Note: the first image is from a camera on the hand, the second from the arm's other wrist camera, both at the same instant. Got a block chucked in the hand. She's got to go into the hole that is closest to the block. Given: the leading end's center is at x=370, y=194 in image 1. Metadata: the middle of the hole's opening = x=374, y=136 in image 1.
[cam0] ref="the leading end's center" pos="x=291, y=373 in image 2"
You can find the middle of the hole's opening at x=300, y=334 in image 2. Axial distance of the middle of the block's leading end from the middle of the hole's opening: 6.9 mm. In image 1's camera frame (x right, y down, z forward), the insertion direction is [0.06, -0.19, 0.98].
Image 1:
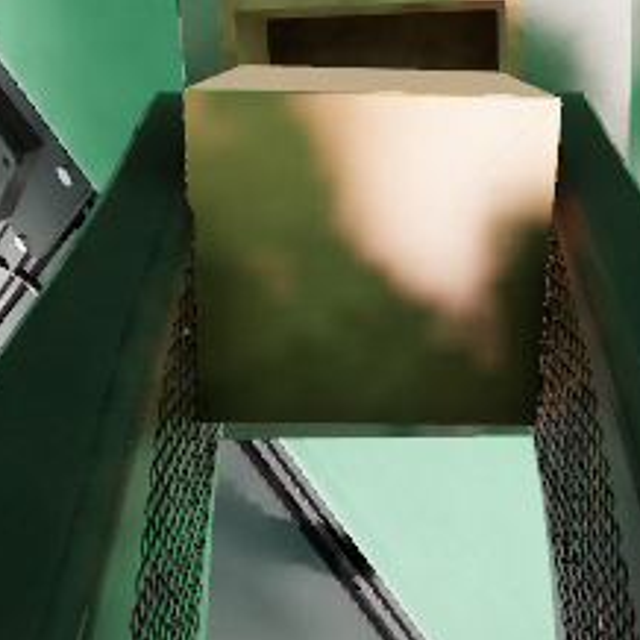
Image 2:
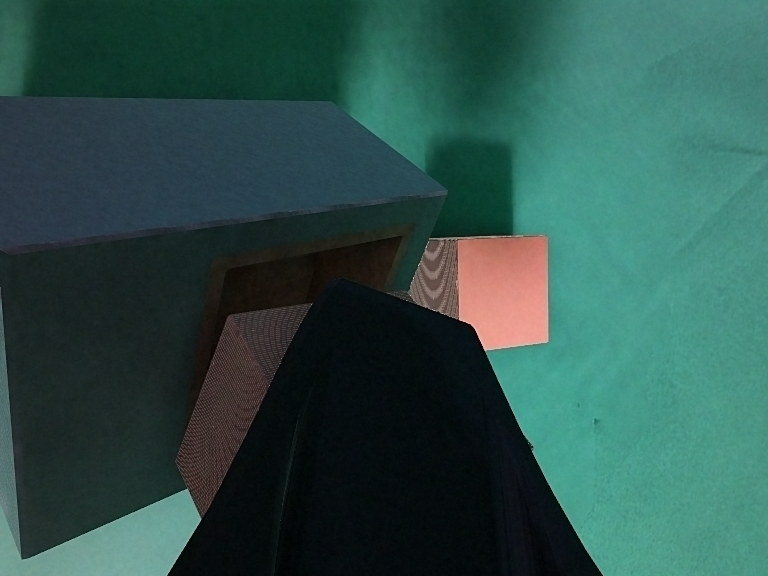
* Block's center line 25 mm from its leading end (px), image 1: x=370, y=253
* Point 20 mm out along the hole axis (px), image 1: x=357, y=152
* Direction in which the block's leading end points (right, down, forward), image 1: [-0.04, -0.25, 0.97]
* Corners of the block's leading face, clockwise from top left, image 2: x=227, y=313, x=406, y=288, x=334, y=412, x=173, y=460
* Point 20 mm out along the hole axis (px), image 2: x=376, y=422
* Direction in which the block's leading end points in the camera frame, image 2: [-0.54, -0.68, 0.50]
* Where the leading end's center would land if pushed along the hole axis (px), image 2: x=267, y=343
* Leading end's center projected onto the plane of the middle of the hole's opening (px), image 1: x=375, y=186

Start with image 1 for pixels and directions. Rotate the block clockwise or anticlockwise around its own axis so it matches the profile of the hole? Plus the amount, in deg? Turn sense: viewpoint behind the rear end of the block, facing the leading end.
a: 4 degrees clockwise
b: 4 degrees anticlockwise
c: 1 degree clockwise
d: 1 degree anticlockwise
b

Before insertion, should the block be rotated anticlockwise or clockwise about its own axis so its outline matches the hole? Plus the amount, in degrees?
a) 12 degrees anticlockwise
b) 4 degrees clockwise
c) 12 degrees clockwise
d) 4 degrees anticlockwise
d

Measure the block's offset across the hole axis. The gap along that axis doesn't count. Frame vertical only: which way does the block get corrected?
Toward the top

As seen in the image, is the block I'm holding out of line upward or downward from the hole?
downward

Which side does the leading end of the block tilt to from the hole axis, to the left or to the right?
Left

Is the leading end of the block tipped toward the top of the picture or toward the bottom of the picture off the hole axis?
Up

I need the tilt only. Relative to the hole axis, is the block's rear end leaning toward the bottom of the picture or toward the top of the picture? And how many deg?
Down, 4 degrees

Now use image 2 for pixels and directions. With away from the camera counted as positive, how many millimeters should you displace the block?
4.0 mm

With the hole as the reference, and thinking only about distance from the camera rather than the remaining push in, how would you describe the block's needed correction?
Further from the camera
